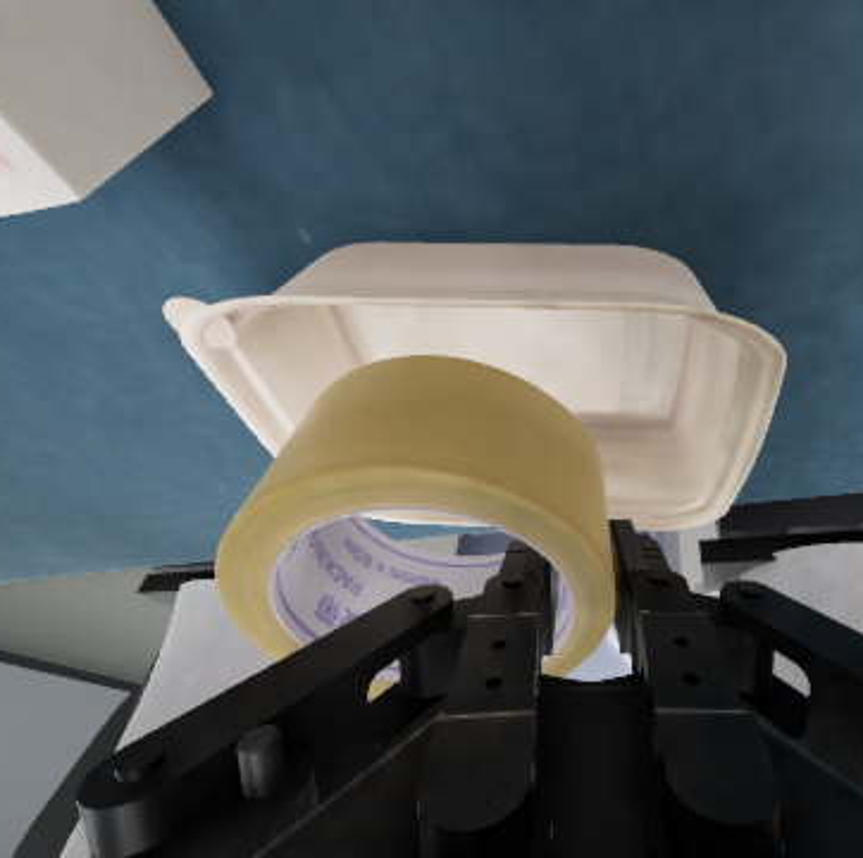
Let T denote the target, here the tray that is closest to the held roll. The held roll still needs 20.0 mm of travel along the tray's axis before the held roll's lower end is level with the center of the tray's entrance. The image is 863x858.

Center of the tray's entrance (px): x=502, y=445
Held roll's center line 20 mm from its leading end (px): x=444, y=527
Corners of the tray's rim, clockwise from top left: x=159, y=301, x=798, y=313, x=711, y=532, x=337, y=518
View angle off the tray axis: 54 deg
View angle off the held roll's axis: 44 deg
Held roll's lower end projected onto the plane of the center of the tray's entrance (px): x=466, y=437

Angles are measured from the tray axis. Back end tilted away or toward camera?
toward

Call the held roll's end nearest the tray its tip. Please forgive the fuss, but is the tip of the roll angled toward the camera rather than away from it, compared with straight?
No

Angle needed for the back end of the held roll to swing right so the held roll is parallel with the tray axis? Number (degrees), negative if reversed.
0
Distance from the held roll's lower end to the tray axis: 13.1 mm
